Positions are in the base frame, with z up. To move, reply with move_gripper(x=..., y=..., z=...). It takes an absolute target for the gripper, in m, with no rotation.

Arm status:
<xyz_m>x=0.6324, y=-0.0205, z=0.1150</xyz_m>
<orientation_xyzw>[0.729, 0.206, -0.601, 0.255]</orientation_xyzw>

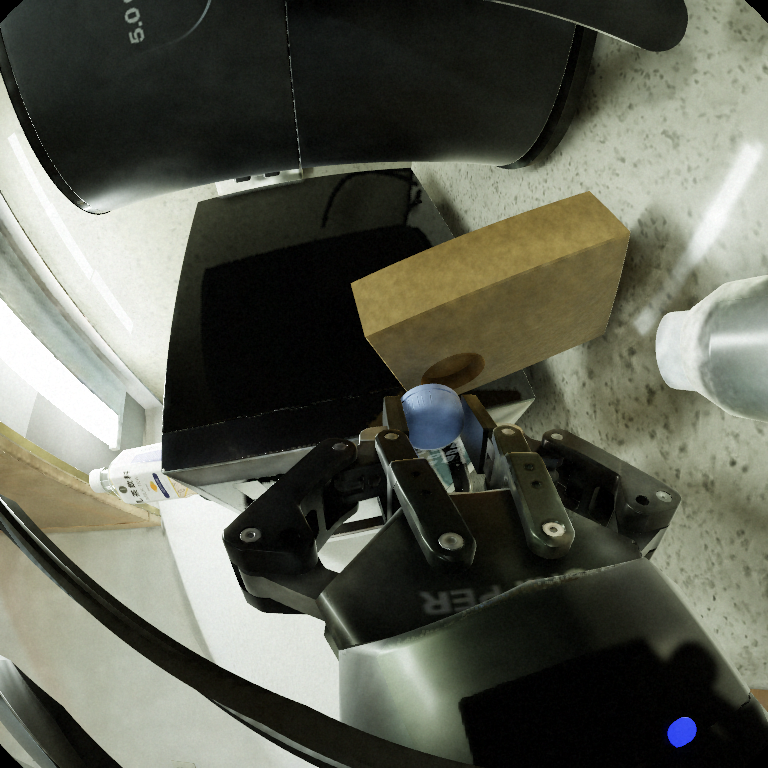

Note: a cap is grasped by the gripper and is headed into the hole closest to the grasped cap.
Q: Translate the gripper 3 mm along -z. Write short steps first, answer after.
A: Now at x=0.6324, y=-0.0205, z=0.1150
Move by x=0.0000, y=0.0000, z=-0.0030
x: 0.6324 + 0.0000 = 0.6324
y: -0.0205 + 0.0000 = -0.0205
z: 0.1150 - 0.0030 = 0.1120
Answer: move_gripper(x=0.6324, y=-0.0205, z=0.1120)

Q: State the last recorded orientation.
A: [0.729, 0.206, -0.601, 0.255]
